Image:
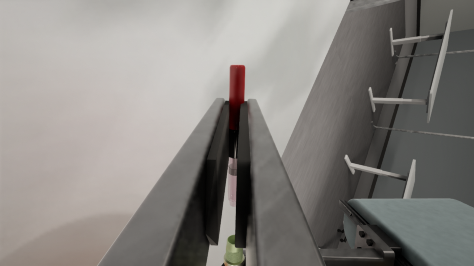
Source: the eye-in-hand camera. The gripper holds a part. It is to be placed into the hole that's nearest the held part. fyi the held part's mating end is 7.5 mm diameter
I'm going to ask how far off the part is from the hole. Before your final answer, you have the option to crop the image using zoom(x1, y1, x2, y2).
zoom(160, 136, 290, 266)
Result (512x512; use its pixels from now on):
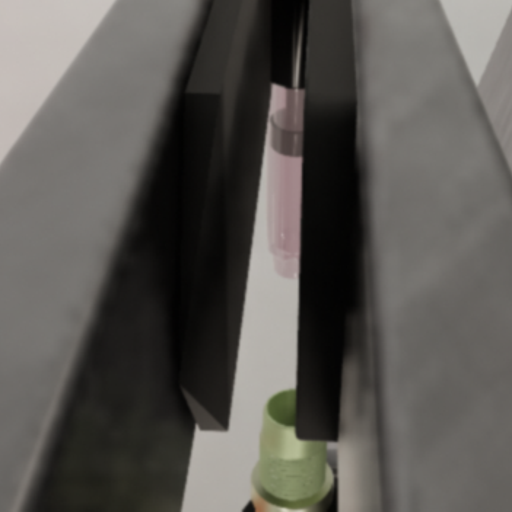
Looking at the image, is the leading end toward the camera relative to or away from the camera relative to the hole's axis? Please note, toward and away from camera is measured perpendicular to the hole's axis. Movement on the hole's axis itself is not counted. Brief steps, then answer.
Leading end at (292, 264), hole at (294, 407)
Gap along the axis ≈ 17.3 mm
Pushed straight in, it lands at (289, 378)
Its miss has a component of 28.9 px away from the camera
Scale that way ≈ 4.83 px/mm
Offset = 28.9 / 4.83 = 6.0 mm
Answer: away
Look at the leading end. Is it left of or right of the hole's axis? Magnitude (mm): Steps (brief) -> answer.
Leading end at (292, 264), hole at (294, 407)
Gap along the axis ≈ 17.3 mm
Pushed straight in, it lands at (289, 378)
Its miss has a component of 5.3 px left
Scale that way ≈ 7.32 px/mm
Offset = 5.3 / 7.32 = 0.7 mm
Answer: 0.7 mm left
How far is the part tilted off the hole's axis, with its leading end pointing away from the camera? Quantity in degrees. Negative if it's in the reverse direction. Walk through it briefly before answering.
If it were straight, the part would be seen about 62° from end-on
It's seen about 49° from end-on
Its back end leans 62 - 49 = 13° toward the camera, so its leading end points away from the camera
Answer: 13
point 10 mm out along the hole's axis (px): (296, 339)
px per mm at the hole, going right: 7.5
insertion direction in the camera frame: [-0.03, 0.99, 0.16]
